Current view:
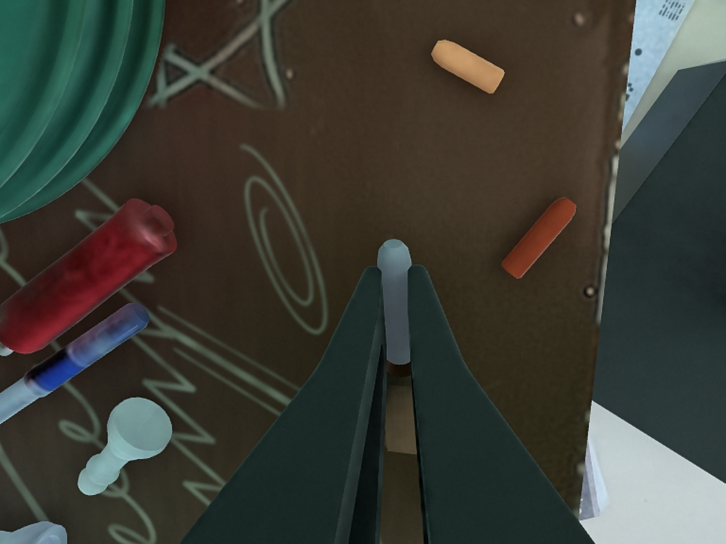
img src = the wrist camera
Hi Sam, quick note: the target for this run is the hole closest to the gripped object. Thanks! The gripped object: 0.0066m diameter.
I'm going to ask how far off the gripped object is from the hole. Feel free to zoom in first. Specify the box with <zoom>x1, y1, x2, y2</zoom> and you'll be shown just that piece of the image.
<zoom>340, 240, 510, 410</zoom>
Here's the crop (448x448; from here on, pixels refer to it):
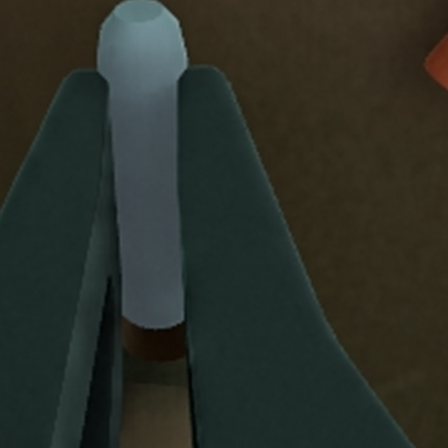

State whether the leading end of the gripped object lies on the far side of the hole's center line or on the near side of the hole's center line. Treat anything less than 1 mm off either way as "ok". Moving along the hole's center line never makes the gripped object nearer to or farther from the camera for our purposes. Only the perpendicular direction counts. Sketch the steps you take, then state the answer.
Leading end at (157, 306), hole at (161, 327)
Gap along the axis ≈ 2.4 mm
Pushed straight in, it lands at (158, 325)
Its miss has a component of 1.7 px to the far side
Scale that way ≈ 9.07 px/mm
Offset = 1.7 / 9.07 = 0.2 mm
Answer: ok

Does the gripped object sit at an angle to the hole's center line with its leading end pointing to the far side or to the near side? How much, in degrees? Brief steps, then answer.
Leading end at (157, 306)
20 mm back along its center line: (144, 102)
If it were straight, that would be at (146, 123)
The difference has a component of 22.5 px to the far side
At about 8.67 px/mm, that's 22.5 / 8.67 = 2.6 mm
Its back end leans asin(2.6 / 20) = 7° that way, so its leading end points to the near side
Answer: near side, 7°

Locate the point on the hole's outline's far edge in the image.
(159, 293)

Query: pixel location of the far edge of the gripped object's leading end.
(156, 280)

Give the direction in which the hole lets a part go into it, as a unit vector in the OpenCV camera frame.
[0.08, 0.77, 0.63]

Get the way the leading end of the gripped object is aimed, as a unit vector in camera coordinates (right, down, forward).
[0.08, 0.85, 0.53]
